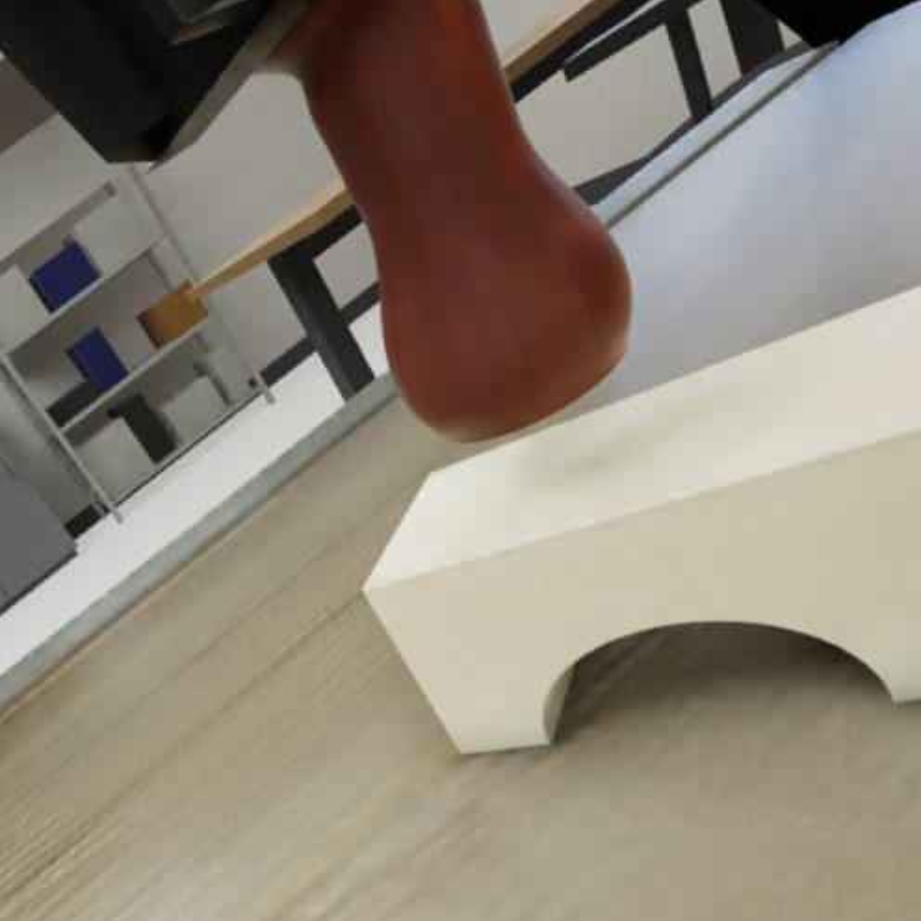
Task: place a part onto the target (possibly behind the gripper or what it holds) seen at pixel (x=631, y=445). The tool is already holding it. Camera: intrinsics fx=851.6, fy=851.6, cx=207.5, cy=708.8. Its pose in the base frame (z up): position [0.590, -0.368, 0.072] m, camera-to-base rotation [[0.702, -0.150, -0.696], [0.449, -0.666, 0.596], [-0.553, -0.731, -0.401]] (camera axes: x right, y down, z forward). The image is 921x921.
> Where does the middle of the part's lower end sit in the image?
[529, 389]
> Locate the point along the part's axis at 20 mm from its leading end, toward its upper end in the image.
[458, 220]
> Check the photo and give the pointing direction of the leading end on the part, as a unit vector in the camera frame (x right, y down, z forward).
[0.54, 0.71, 0.45]
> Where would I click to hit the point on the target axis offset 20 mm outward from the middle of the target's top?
[561, 277]
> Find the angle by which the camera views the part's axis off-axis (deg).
70
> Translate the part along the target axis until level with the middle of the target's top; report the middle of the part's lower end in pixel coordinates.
[561, 460]
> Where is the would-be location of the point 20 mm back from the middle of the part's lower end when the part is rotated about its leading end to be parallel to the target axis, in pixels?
[453, 222]
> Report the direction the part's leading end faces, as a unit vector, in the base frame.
[-0.04, 0.04, -1.00]
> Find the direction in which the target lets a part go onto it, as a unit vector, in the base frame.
[0.00, 0.00, -1.00]
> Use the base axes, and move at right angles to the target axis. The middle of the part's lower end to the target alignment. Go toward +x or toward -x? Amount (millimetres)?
8 mm +x
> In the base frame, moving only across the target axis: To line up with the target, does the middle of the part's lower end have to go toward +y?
no
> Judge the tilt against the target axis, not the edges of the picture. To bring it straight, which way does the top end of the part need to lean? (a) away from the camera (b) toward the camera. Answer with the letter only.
a
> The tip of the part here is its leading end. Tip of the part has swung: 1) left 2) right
1
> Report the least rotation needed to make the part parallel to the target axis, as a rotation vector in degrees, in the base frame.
[-2, -2, 0]
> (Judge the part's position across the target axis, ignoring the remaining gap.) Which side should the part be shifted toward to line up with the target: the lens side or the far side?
the lens side
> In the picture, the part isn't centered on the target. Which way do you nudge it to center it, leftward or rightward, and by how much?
Rightward, 7 mm
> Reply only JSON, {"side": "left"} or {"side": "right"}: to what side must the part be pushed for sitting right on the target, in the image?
{"side": "right"}
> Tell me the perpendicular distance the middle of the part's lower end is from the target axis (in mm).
9
